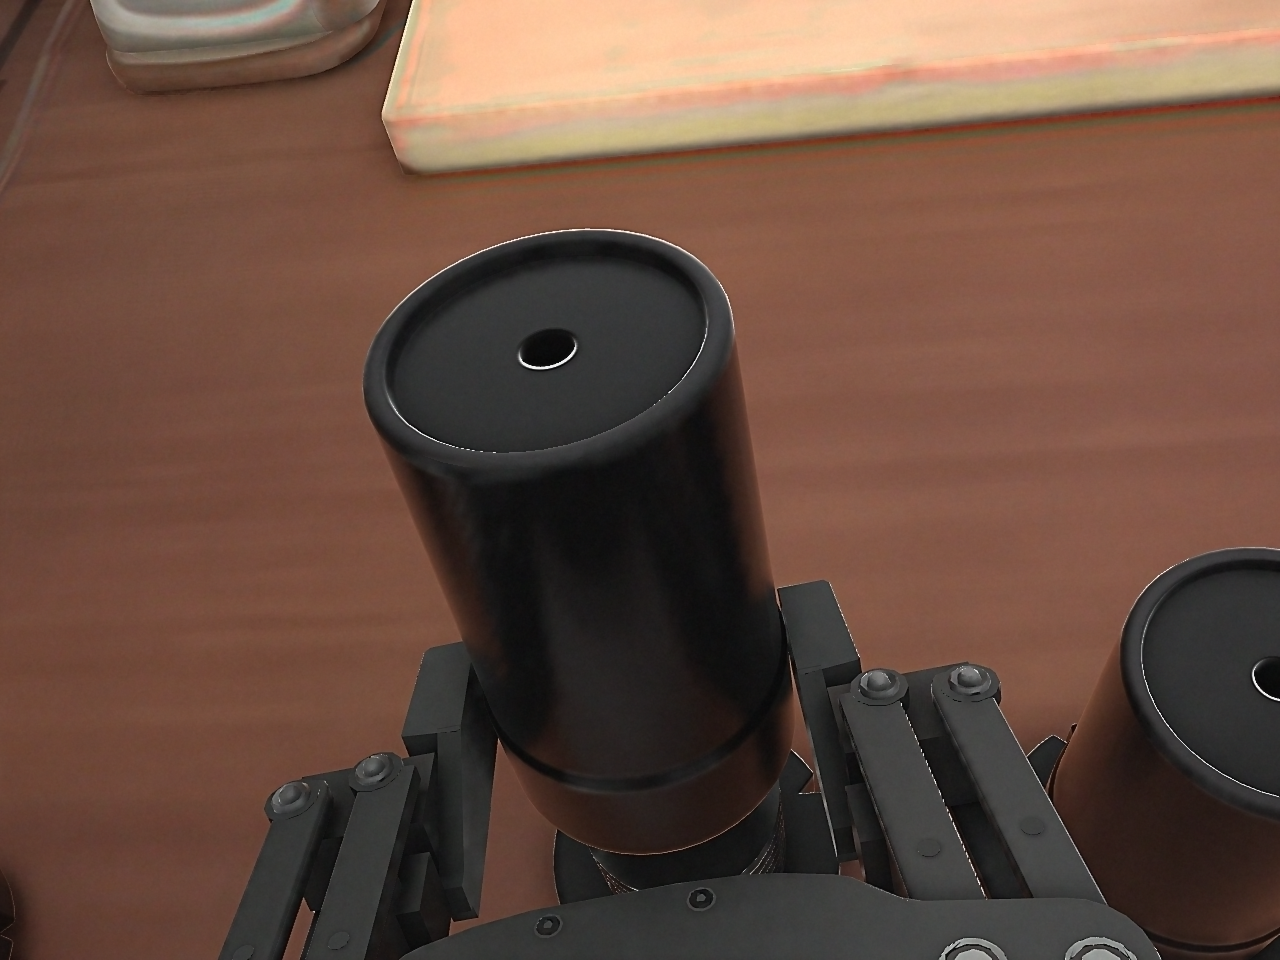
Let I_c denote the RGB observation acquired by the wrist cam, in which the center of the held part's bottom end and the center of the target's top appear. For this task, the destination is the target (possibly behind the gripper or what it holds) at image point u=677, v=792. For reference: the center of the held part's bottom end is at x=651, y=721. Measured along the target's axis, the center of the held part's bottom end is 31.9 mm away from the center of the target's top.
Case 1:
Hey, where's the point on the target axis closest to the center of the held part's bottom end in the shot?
x=653, y=716
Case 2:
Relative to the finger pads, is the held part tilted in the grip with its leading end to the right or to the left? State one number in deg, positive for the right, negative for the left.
0
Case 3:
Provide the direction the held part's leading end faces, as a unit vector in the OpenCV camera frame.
[0.16, 0.69, 0.71]
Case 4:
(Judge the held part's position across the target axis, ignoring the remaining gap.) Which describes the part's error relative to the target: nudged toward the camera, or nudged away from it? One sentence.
It's nudged toward the camera.
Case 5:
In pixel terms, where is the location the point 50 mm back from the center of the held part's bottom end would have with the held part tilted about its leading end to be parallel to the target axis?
x=595, y=544
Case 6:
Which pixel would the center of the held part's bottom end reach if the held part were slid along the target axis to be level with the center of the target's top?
x=675, y=797
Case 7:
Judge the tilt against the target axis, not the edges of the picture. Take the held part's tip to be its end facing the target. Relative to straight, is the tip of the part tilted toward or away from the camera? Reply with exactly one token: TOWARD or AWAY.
TOWARD
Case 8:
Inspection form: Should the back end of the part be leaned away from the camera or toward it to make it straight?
The back end should be leaned 9° toward the camera.
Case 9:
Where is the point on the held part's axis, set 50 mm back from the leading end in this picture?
x=588, y=495
